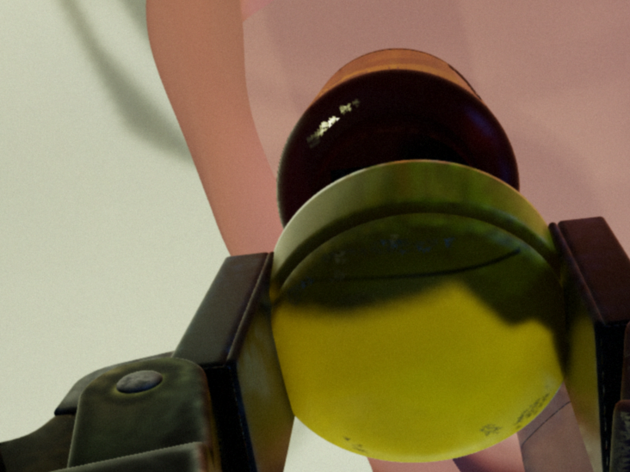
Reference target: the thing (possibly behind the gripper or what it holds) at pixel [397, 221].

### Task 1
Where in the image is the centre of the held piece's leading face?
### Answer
[414, 288]
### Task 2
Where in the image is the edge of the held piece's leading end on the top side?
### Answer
[419, 159]
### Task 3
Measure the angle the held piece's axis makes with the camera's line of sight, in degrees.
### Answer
36°
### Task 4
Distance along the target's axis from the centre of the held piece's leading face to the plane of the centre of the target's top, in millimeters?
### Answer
Can't tell exactly from nearly end-on: roughly 34 to 53 mm. A look from the side would settle it.
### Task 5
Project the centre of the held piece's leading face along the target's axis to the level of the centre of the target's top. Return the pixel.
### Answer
[410, 223]
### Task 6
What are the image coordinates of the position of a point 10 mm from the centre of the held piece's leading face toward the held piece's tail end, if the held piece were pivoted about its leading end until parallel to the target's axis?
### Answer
[415, 310]
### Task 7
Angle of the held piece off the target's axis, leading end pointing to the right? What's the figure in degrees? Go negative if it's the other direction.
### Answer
-3
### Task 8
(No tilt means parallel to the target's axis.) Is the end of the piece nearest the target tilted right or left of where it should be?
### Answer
left
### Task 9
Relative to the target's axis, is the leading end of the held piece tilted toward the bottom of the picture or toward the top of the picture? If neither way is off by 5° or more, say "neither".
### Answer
Up
